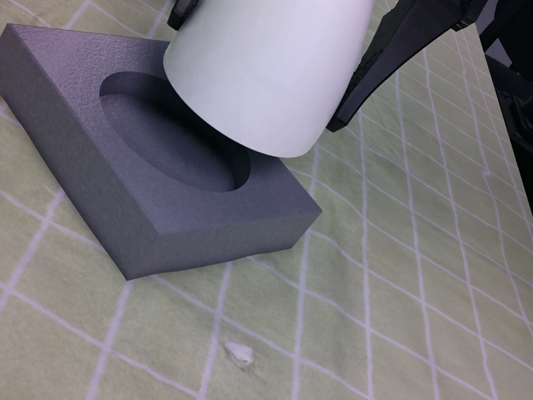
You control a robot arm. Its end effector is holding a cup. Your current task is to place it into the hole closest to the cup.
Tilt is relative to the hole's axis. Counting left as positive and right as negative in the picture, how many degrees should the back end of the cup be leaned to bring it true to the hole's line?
-1.6°
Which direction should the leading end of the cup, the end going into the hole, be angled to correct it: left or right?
left
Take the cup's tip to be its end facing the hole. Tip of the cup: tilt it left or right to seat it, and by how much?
Left by 1.6°
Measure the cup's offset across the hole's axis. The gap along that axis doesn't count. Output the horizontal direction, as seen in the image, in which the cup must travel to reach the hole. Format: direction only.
left
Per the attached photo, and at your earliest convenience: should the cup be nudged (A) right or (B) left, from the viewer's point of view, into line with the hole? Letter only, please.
B
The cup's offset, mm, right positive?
15 mm
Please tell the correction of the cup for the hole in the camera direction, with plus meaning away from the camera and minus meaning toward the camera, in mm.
-8 mm
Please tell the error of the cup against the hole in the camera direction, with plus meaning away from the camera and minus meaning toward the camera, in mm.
+8 mm
